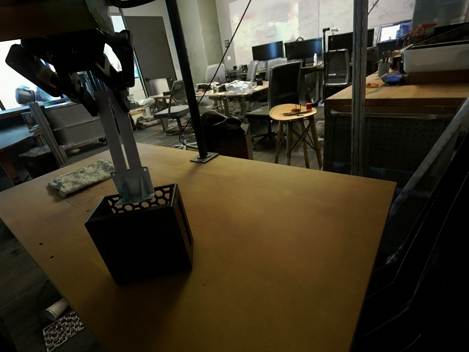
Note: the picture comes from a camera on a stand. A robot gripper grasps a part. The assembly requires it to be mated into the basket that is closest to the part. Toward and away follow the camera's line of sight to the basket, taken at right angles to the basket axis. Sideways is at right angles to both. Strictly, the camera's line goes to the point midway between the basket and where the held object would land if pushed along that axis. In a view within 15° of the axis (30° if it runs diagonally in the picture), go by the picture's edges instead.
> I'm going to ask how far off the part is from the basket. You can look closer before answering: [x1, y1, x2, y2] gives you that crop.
[20, 50, 240, 270]
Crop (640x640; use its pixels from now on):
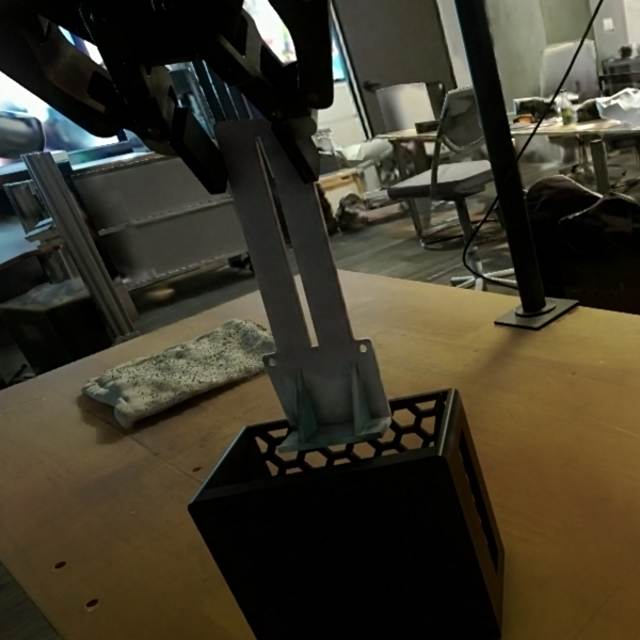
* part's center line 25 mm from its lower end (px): [327, 394]

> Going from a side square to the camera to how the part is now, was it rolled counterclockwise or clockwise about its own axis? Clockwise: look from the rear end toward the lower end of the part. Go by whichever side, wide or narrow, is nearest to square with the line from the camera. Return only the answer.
clockwise
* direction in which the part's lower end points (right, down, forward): [0.12, 0.95, 0.29]
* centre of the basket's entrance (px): [335, 436]
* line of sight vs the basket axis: 64°

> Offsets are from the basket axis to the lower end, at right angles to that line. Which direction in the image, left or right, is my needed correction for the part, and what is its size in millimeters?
Left, 1 mm

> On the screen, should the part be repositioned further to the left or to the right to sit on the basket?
It should be repositioned further to the left.

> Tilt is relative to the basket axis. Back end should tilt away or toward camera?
toward

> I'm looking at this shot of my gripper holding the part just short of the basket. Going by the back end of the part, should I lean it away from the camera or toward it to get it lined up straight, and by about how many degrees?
Toward the camera, 8°
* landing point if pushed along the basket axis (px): [341, 443]
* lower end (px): [338, 436]

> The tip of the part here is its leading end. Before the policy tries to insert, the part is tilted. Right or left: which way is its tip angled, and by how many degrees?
Left, 6 degrees

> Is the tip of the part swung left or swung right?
It's swung left.

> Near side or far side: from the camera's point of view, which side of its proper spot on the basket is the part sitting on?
Near side

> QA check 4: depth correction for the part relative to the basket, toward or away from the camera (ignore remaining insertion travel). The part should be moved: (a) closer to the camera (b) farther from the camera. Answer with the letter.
b
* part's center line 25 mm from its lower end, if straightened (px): [323, 398]
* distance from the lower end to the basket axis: 11 mm
